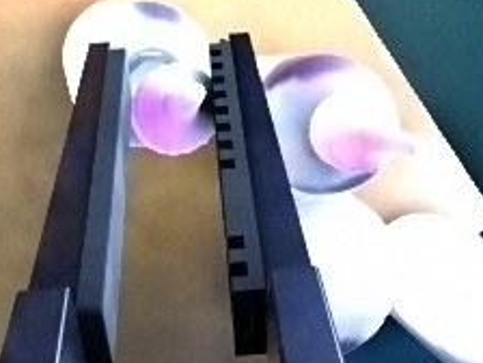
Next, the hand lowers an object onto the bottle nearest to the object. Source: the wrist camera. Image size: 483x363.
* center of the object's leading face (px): x=172, y=111
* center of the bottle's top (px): x=152, y=84
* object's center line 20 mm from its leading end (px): x=182, y=101
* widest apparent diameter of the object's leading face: 87 px
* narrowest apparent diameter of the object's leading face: 84 px
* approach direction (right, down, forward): [-0.15, -0.01, 0.99]
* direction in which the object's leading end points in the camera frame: [-0.17, 0.23, 0.96]
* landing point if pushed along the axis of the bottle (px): x=170, y=107
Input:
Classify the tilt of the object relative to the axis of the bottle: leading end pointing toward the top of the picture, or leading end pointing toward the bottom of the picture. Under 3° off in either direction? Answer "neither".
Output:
down
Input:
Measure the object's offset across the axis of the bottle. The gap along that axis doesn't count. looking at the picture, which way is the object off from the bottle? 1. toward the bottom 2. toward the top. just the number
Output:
1
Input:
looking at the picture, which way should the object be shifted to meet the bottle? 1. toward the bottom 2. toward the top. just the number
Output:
2
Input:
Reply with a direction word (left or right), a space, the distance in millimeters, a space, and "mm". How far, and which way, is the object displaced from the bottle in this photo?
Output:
right 3.6 mm
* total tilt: 13.7°
